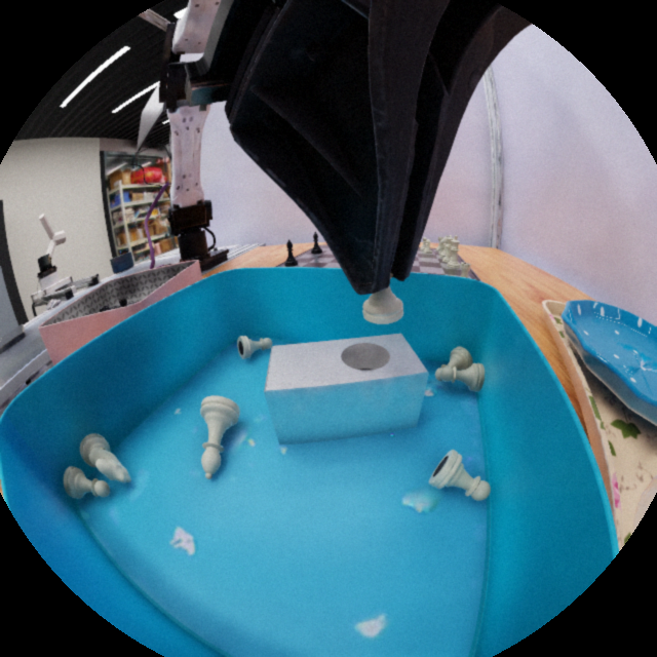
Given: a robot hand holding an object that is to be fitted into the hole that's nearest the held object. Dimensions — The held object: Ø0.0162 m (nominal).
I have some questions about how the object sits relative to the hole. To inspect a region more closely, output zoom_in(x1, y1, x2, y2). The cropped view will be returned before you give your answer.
zoom_in(330, 260, 460, 390)
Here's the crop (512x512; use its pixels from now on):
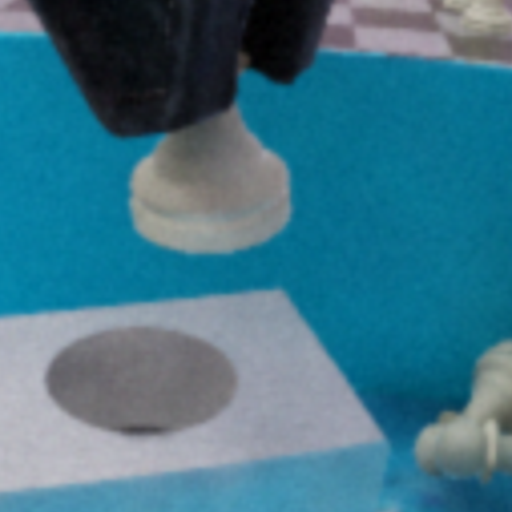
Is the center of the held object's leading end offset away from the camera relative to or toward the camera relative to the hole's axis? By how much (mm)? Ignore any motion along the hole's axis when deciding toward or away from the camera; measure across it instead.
away, 2 mm
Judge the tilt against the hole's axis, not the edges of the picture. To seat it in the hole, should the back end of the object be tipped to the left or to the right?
right
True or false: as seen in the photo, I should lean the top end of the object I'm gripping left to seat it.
False
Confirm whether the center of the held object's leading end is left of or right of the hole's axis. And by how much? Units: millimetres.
right, 7 mm
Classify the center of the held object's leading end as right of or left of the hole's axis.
right
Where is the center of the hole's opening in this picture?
(141, 376)
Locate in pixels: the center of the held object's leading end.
(211, 214)
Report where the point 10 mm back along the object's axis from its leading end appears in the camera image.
(206, 124)
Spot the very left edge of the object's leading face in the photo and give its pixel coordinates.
(132, 217)
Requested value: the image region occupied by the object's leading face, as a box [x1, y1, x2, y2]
[132, 178, 290, 255]
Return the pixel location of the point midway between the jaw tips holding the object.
(280, 81)
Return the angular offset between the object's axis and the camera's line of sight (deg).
61°
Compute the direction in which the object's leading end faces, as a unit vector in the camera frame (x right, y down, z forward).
[0.15, 0.85, 0.51]
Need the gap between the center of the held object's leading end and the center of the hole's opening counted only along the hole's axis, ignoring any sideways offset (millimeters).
19 mm
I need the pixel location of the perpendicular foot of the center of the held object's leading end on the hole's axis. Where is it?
(144, 219)
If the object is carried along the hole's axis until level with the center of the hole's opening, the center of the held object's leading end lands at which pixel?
(203, 369)
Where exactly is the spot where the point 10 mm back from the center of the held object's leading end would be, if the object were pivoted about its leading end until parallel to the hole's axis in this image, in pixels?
(214, 121)
